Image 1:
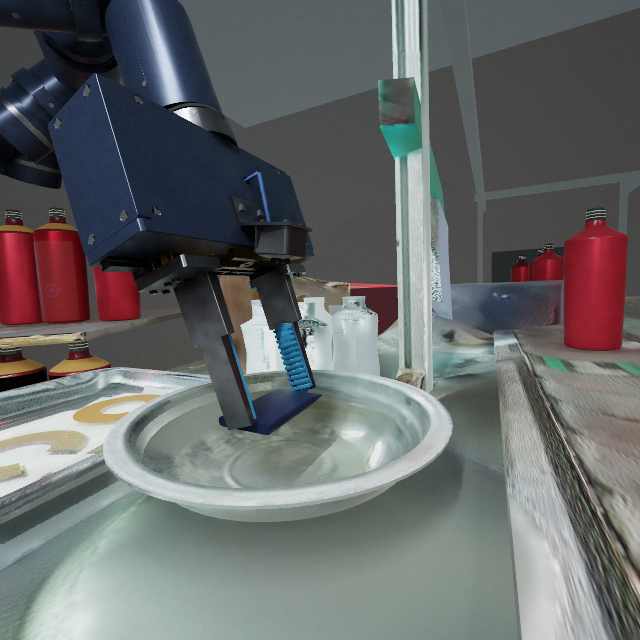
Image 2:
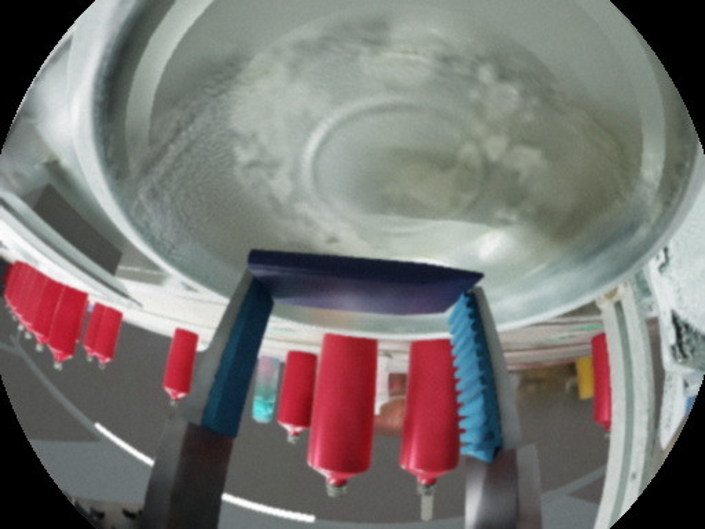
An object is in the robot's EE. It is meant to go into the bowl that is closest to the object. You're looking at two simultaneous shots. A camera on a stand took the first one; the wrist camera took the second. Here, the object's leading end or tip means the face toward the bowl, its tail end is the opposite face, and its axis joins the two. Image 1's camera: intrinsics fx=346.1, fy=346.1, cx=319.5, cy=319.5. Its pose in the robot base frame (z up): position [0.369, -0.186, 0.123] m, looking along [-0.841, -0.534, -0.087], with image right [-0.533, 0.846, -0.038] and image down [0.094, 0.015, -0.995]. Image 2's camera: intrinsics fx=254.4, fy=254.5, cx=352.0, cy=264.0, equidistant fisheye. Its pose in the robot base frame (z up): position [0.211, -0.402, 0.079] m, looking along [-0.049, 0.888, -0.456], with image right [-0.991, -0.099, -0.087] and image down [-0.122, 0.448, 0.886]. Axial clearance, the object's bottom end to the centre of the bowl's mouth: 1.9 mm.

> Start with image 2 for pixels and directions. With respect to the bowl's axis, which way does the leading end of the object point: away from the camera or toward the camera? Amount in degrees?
toward, 1°
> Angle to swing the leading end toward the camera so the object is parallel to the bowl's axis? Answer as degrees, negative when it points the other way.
-1
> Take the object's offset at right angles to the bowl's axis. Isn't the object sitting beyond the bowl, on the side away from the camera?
No
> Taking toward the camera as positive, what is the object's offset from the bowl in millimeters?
3.0 mm
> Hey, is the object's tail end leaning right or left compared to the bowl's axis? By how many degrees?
left, 1°
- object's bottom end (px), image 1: (272, 412)
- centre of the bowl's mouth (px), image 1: (287, 409)
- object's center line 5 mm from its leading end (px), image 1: (272, 405)
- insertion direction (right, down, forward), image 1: [0.04, 1.00, 0.09]
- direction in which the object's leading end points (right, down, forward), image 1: [0.03, 0.99, 0.10]
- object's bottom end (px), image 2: (355, 280)
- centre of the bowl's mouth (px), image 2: (396, 280)
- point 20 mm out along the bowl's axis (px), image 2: (395, 340)
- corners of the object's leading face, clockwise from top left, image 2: (251, 246), (461, 263), (428, 303), (283, 291)
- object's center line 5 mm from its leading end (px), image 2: (353, 295)
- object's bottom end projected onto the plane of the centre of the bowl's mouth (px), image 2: (355, 275)
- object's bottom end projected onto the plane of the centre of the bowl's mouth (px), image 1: (272, 415)
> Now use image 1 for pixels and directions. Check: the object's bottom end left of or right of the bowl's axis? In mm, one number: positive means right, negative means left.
-9.5
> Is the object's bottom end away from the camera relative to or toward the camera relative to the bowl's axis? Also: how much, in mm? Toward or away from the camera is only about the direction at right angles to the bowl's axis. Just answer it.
toward, 10.2 mm
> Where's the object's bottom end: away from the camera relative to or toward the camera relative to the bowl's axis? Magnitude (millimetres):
toward, 10.2 mm
